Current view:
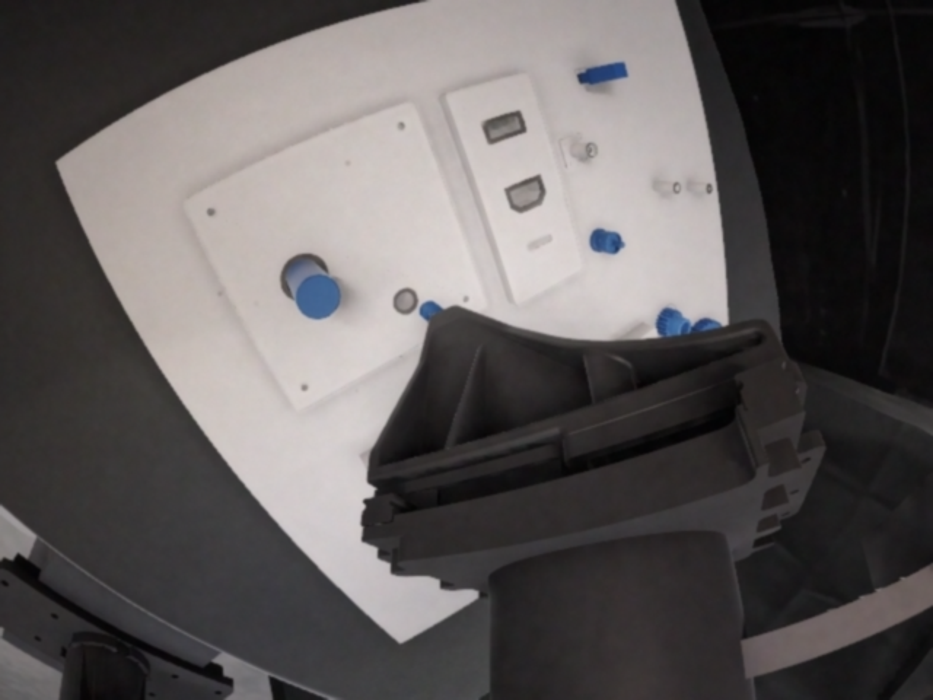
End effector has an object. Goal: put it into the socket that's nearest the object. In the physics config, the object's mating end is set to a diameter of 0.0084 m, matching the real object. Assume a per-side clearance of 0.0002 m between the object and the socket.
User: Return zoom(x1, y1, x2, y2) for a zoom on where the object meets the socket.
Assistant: zoom(340, 260, 490, 410)
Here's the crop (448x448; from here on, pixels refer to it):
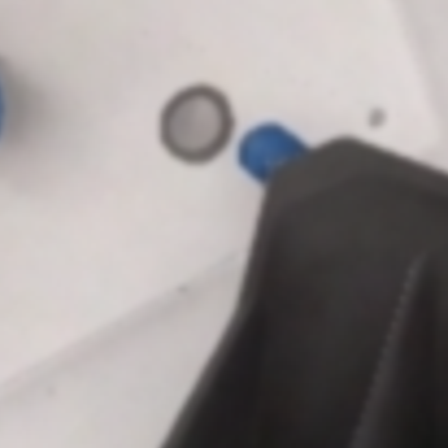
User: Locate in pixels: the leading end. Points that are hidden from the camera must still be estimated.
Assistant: (263, 148)
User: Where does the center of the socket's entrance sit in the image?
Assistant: (197, 124)
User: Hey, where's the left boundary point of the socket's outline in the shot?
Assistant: (170, 128)
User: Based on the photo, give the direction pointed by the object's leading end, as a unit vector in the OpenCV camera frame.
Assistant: [-0.51, -0.42, 0.75]
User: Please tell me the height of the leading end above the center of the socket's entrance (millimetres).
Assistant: 23.7 mm
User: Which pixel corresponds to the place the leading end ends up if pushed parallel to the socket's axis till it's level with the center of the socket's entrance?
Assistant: (208, 113)
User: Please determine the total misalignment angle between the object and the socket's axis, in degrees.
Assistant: 9 degrees
